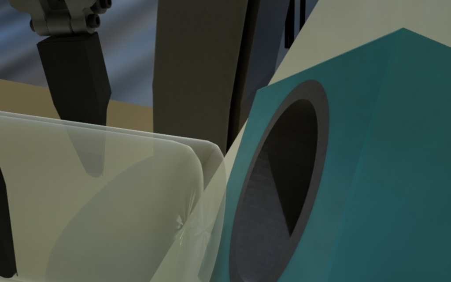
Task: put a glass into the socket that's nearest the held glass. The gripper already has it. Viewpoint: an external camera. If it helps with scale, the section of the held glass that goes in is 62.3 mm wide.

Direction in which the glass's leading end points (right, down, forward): [0.97, 0.14, -0.21]
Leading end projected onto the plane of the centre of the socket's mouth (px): (242, 241)

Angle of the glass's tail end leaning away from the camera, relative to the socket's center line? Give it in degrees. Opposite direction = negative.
25

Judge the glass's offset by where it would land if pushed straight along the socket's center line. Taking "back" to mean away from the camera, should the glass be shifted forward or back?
forward
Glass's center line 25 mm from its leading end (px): (140, 218)

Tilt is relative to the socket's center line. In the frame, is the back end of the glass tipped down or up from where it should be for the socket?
down
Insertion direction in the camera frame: [0.93, 0.32, 0.19]
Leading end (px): (207, 230)

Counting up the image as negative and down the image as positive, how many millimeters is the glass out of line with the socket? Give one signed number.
+20 mm

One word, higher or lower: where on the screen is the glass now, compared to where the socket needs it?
lower
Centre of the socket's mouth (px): (272, 188)
